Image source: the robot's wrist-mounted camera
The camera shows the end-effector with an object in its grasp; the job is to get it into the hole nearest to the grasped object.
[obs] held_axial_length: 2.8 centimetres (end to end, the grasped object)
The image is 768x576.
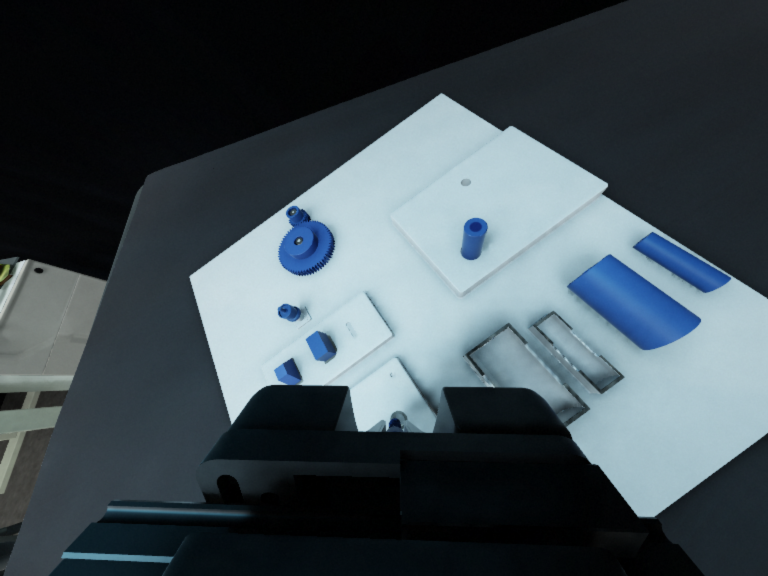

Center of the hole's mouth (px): [398, 420]
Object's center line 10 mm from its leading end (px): [394, 430]
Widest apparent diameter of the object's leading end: 13 px
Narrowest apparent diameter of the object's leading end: 12 px
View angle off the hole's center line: 14°
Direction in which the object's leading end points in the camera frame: [0.05, 0.17, 0.98]
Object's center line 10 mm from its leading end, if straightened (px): [391, 427]
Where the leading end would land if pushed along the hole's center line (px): [398, 420]
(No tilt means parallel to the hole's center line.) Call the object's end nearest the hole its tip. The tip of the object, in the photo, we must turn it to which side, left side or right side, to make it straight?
right
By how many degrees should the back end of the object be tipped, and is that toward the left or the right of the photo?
11°, toward the left.
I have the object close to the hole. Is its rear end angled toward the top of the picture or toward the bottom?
Bottom
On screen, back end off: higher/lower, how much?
Lower, 10°
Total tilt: 15°
